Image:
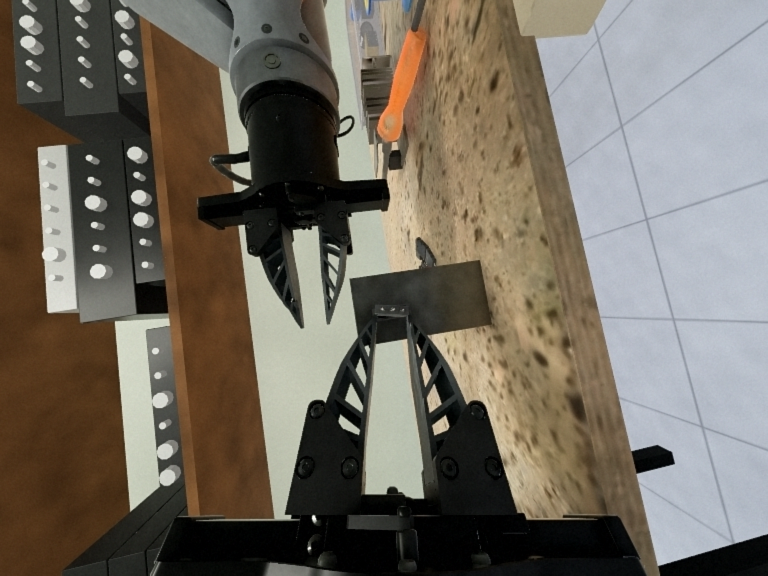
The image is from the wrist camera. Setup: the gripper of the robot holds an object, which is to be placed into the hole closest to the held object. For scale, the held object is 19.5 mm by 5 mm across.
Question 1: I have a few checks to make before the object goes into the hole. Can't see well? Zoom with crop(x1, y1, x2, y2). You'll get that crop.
crop(330, 260, 430, 360)
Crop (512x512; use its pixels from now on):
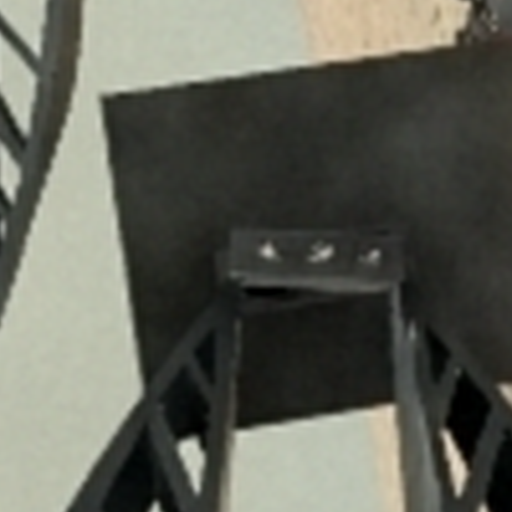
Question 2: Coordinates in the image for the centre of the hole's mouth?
(316, 268)
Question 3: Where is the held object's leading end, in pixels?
(309, 269)
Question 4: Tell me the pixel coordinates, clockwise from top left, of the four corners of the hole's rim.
(234, 253), (389, 229), (398, 283), (242, 308)
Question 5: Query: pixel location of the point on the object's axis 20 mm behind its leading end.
(316, 258)
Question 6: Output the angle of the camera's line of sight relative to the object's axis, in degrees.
4
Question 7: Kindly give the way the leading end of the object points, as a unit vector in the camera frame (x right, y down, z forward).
[-0.01, 0.17, 0.99]
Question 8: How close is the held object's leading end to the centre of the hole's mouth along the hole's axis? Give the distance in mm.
Can't tell exactly when looking along the axis: roughly 0 to 14 mm. A side view would help.
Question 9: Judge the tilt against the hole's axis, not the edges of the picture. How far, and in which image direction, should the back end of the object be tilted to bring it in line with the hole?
4° to the right
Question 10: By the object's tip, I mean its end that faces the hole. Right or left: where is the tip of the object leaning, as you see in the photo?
right
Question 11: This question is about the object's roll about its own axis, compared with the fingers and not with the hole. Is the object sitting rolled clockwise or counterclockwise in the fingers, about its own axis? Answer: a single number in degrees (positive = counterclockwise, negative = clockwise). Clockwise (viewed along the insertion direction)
-2
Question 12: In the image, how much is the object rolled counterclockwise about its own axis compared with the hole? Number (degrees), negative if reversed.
-12
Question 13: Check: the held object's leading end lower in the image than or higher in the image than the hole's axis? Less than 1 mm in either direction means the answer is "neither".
neither
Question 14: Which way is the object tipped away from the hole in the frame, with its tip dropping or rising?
dropping
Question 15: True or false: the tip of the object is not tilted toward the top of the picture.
True
